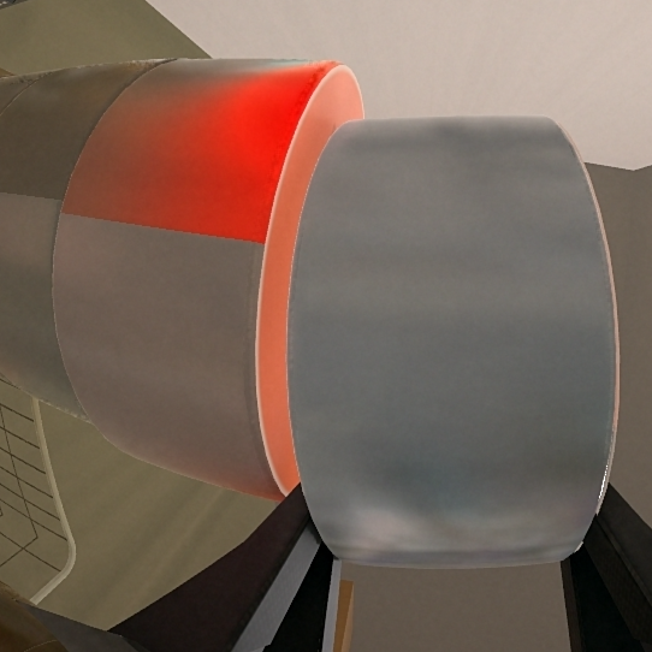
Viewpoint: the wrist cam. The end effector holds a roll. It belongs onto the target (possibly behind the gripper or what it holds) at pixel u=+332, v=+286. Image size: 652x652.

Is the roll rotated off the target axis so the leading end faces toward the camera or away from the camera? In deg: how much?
Away, 6 deg

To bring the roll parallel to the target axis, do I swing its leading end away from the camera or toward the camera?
Toward

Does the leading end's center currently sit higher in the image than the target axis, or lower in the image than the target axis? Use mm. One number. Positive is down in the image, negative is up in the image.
15.4

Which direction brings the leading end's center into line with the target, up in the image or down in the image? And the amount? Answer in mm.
Up, 15.4 mm
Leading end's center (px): (365, 342)
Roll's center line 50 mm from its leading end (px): (533, 339)
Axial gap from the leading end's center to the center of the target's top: 11.8 mm
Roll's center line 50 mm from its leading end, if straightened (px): (529, 356)
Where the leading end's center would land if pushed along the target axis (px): (326, 337)
